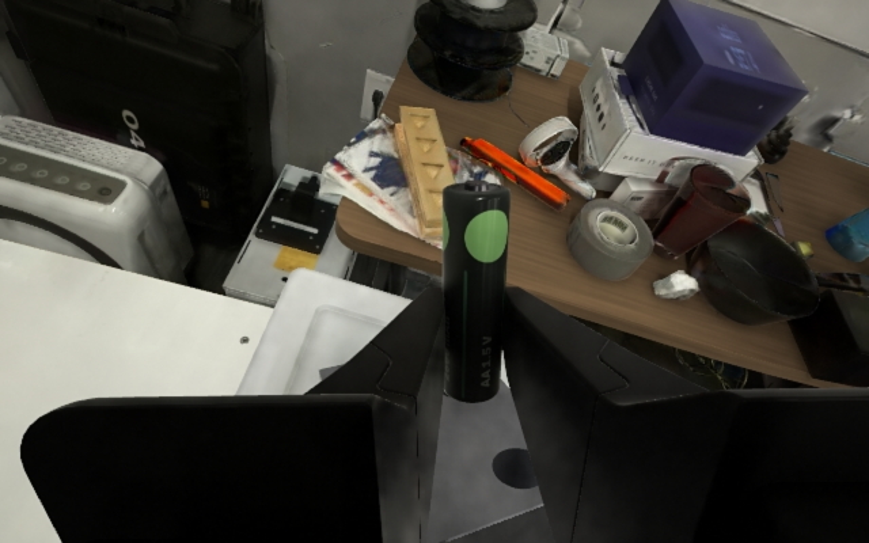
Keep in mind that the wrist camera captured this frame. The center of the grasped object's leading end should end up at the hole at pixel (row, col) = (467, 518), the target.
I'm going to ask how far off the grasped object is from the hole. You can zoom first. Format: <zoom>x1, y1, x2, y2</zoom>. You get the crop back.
<zoom>240, 103, 680, 543</zoom>
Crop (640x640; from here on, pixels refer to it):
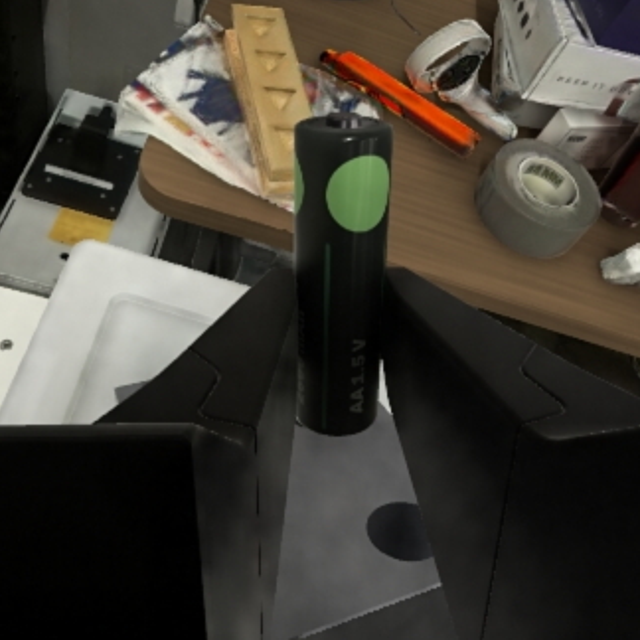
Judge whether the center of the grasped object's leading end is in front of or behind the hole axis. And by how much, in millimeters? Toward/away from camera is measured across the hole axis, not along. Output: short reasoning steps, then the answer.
Leading end at x=335, y=412, hole at x=405, y=530
Gap along the axis ≈ 30.4 mm
Pushed straight in, it lands at x=332, y=549
Its miss has a component of 26.9 px toward the viewer
Scale that way ≈ 4.05 px/mm
Offset = 26.9 / 4.05 = 6.6 mm
Answer: in front, 6.6 mm
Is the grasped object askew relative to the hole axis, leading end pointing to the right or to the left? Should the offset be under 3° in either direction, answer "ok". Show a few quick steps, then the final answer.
Leading end at x=335, y=412
50 mm back along its center line: x=343, y=119
If it were straight, that would be at x=342, y=119
The difference has a component of 1.3 px to the right
At about 7.04 px/mm, that's 1.3 / 7.04 = 0.2 mm
Its tail end leans asin(0.2 / 50) = 0° that way
Answer: ok
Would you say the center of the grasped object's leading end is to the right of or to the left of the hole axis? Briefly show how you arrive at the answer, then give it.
Leading end at x=335, y=412, hole at x=405, y=530
Gap along the axis ≈ 30.4 mm
Pushed straight in, it lands at x=332, y=549
Its miss has a component of 72.2 px to the left
Scale that way ≈ 5.35 px/mm
Offset = 72.2 / 5.35 = 13.5 mm
Answer: left
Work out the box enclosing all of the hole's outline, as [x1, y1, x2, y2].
[366, 502, 445, 561]
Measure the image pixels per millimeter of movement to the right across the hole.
5.3
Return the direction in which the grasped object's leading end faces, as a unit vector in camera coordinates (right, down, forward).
[0.01, 0.93, 0.37]
